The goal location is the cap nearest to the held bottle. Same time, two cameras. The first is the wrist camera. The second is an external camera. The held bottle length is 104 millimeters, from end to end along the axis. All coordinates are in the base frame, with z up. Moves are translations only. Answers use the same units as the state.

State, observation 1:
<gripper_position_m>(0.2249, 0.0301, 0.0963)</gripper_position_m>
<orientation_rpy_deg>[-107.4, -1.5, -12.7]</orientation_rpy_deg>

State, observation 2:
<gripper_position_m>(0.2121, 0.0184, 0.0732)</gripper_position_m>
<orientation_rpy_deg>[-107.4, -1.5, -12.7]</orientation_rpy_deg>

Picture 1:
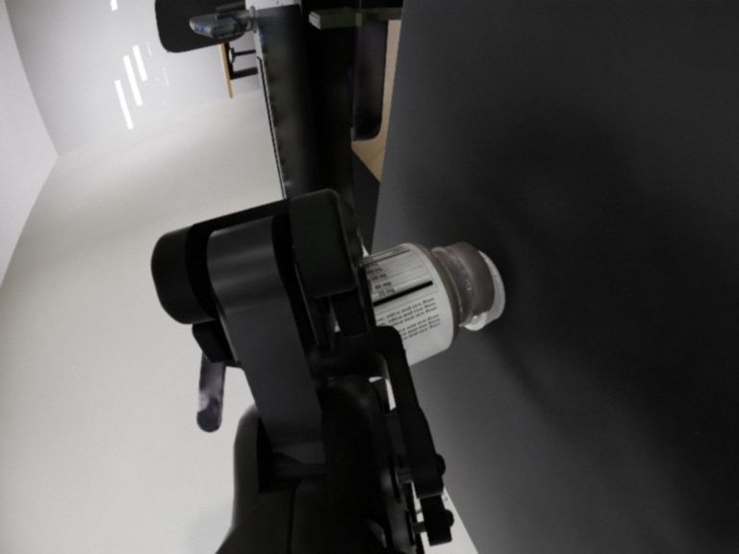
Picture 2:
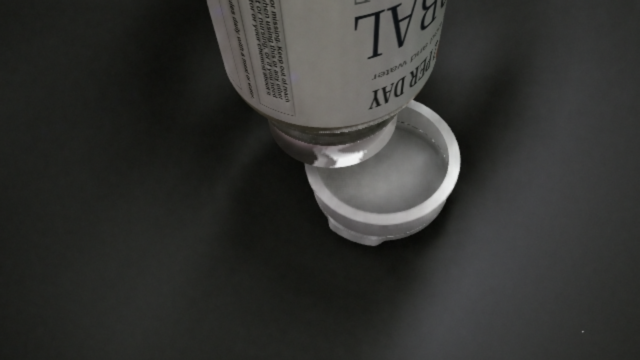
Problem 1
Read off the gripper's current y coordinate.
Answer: 0.0184 m
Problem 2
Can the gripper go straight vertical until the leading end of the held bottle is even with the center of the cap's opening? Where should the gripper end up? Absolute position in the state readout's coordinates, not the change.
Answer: (0.2121, 0.0184, 0.0708)
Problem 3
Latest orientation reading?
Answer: [-107.4, -1.5, -12.7]
